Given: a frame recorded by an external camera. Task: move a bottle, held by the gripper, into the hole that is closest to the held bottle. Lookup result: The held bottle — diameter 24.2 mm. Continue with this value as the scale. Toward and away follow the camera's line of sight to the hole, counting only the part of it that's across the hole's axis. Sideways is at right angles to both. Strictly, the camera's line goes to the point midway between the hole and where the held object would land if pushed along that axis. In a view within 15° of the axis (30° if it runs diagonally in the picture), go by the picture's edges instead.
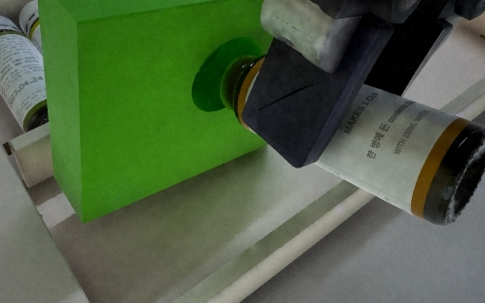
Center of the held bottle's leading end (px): [241, 82]
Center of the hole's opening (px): [228, 76]
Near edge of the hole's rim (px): [207, 57]
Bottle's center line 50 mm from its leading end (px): [385, 145]
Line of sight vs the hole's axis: 54.8 deg
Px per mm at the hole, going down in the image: 3.1
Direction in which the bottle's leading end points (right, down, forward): [-0.69, -0.38, 0.62]
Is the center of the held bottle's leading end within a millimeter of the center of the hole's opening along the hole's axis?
No
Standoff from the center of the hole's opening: 7.4 mm
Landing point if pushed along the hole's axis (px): [227, 69]
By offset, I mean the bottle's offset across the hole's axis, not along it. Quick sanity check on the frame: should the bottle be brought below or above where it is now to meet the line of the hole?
Below
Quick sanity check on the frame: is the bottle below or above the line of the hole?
Above
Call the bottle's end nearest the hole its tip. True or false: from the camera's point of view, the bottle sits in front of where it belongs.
True
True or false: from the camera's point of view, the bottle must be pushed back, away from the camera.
True
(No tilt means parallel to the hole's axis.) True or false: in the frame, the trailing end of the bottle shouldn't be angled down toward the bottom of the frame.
False
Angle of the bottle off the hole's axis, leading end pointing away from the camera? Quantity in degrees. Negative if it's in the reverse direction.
8.4
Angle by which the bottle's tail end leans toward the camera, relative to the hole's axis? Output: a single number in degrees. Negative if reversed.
8.4
